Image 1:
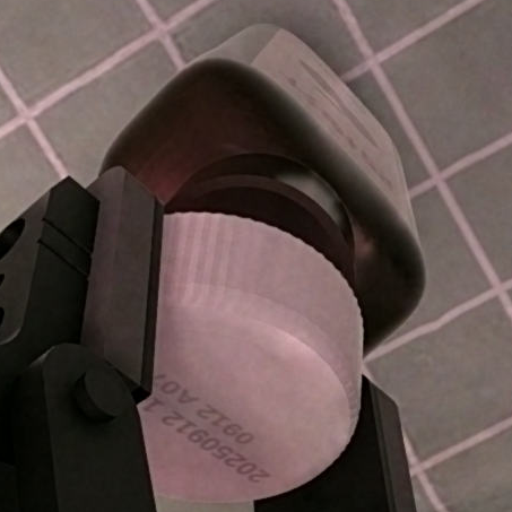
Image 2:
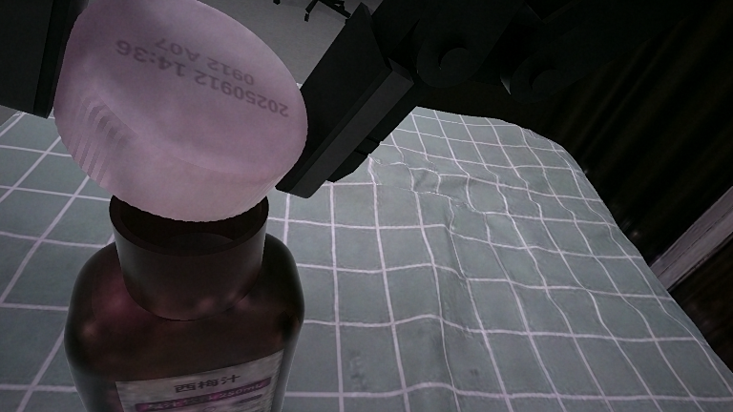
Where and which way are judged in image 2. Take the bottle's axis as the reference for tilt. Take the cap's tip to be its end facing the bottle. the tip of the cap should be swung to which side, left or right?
right
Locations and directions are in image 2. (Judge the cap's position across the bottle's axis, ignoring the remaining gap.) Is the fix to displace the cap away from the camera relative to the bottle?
Yes
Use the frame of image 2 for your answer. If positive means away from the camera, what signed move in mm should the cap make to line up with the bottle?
+1.8 mm
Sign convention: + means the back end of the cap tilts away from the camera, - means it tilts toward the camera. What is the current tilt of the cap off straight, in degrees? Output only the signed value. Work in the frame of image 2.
-20
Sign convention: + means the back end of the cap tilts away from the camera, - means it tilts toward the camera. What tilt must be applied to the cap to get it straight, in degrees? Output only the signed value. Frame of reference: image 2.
+20
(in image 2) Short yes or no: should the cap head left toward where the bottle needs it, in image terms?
No
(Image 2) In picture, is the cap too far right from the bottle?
No
